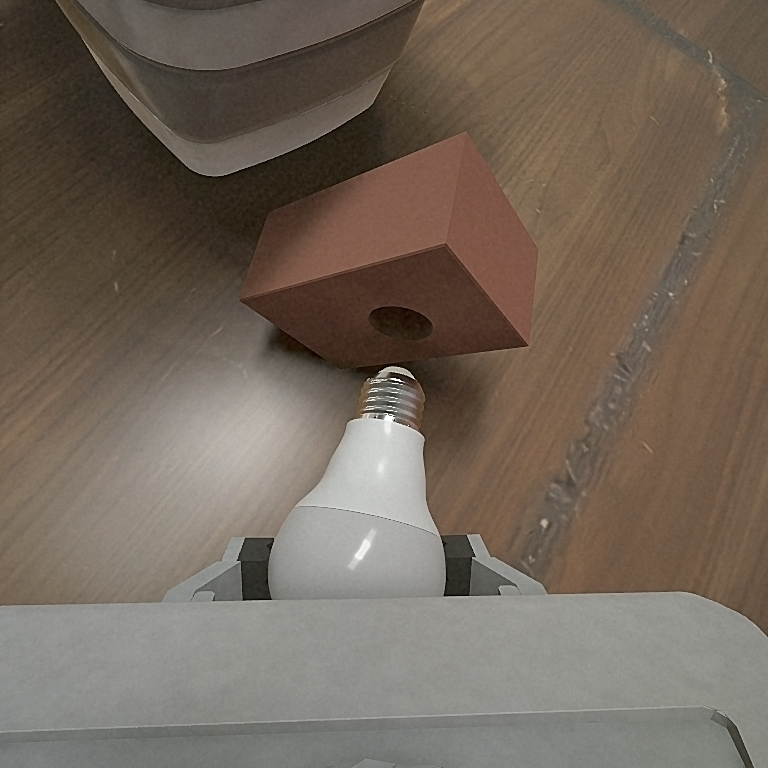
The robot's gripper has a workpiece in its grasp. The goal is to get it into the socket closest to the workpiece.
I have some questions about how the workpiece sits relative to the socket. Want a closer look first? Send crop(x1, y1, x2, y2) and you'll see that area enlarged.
crop(200, 270, 620, 690)
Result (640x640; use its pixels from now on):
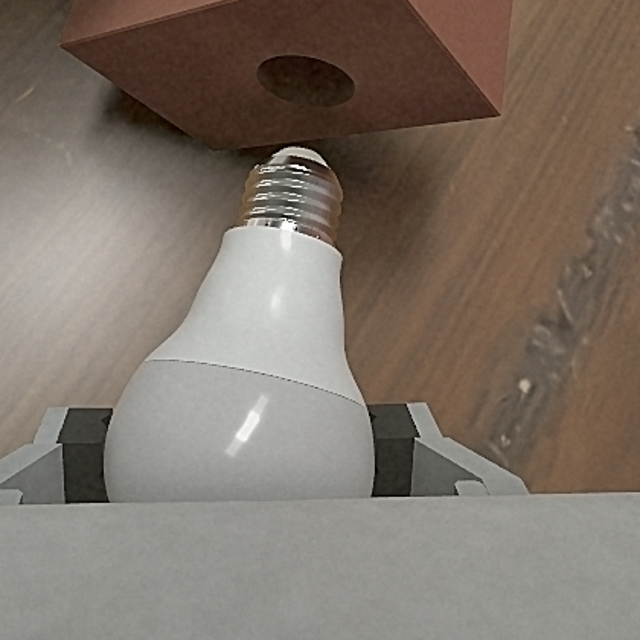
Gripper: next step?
Shift the workpiece 3 mm to the left and 5 mm nearer to the camera. Then slide it straight in.
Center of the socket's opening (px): (305, 82)
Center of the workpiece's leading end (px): (302, 150)
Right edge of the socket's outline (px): (354, 92)
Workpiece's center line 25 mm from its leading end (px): (284, 239)
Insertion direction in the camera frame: [0.19, -0.91, 0.37]
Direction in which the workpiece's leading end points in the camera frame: [0.19, -0.90, 0.40]
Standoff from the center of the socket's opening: 17 mm
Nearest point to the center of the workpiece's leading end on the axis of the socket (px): (293, 139)
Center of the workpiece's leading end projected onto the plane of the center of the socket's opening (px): (314, 94)
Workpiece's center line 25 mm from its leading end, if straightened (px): (284, 240)
